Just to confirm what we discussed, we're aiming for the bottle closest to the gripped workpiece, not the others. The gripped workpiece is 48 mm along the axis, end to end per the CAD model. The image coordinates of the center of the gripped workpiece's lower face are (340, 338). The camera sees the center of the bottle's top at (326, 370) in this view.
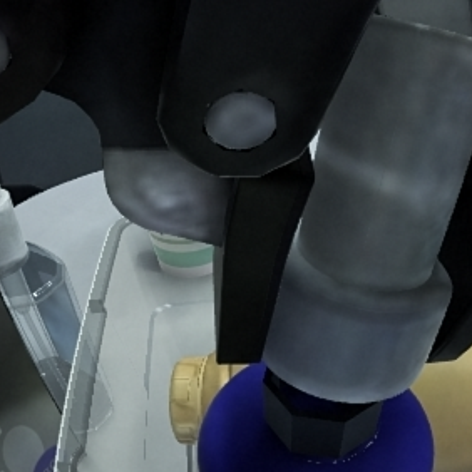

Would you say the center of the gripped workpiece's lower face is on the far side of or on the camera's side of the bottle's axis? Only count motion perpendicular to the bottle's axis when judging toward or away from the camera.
camera's side
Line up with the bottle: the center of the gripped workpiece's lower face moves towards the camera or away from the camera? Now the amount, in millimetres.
away, 2 mm
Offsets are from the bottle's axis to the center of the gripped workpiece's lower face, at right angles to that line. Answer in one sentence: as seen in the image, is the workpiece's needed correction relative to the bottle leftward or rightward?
Its needed correction is leftward.
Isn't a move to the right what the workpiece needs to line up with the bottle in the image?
No
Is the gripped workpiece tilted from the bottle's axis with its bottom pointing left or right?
left
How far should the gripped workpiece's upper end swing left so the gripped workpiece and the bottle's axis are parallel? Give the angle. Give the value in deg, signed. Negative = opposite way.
6
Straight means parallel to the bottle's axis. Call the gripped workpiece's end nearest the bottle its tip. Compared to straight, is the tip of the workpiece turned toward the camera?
Yes
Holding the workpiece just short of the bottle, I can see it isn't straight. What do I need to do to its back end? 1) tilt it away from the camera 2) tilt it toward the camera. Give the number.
2
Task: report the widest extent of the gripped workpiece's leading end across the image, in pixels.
175 px
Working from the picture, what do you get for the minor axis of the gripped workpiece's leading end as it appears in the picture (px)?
110 px
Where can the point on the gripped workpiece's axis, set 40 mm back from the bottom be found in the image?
(400, 83)
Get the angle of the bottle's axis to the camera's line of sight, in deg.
41°
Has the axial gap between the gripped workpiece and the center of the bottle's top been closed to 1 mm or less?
no
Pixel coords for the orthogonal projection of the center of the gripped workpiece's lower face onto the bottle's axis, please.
(330, 330)
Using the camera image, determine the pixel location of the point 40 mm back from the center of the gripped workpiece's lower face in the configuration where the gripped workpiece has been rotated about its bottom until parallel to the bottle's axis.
(366, 84)
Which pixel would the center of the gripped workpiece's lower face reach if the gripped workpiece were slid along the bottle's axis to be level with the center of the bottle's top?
(335, 378)
